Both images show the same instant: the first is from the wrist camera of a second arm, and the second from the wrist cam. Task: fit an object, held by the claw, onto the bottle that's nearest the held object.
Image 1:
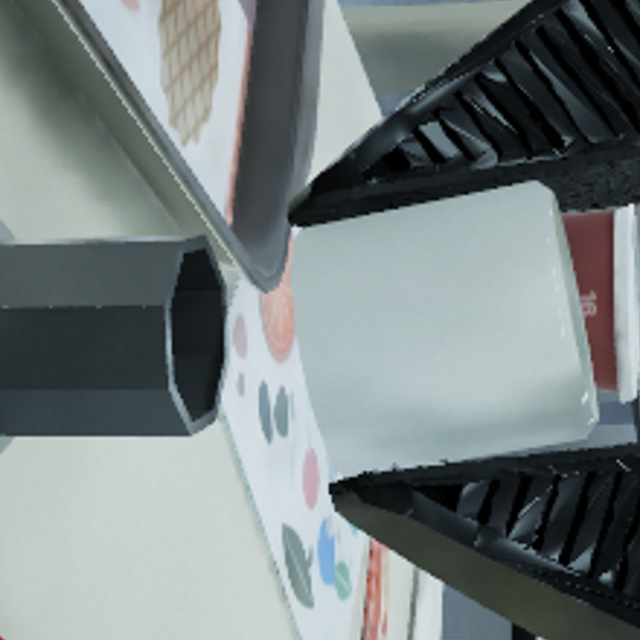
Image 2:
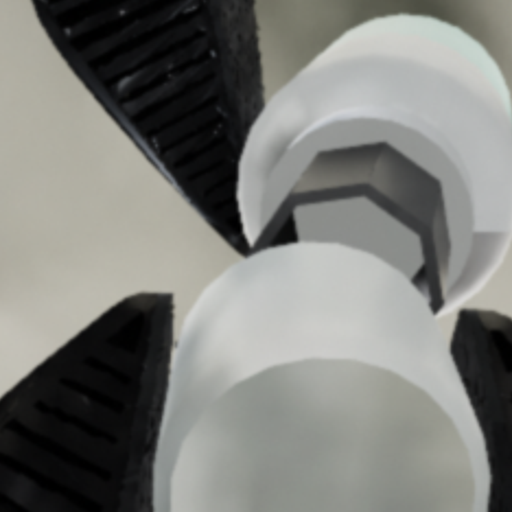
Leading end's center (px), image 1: [328, 352]
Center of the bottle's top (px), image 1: [199, 334]
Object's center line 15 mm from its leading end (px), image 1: [466, 326]
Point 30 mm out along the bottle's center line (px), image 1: [484, 330]
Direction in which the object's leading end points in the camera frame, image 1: [-0.96, 0.19, 0.21]
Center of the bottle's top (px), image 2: [343, 279]
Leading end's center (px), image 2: [311, 372]
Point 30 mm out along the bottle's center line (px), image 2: [304, 380]
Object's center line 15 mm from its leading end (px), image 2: [317, 438]
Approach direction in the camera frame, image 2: [0.12, -0.25, 0.96]
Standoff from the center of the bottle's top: 12.5 mm
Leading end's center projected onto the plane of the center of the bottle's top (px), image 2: [326, 332]
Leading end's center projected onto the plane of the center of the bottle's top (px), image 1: [216, 353]

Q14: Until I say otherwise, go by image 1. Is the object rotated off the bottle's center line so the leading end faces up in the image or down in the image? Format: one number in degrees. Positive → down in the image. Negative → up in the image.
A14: +10

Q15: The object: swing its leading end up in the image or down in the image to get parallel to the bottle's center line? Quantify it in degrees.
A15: 10° up

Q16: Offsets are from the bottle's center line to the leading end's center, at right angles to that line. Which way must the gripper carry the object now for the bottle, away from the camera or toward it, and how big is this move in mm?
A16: Toward the camera, 6.0 mm.

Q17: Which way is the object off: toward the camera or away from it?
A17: Away from the camera, 6.0 mm.

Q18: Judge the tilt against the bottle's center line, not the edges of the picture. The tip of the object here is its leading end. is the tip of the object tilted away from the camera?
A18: no
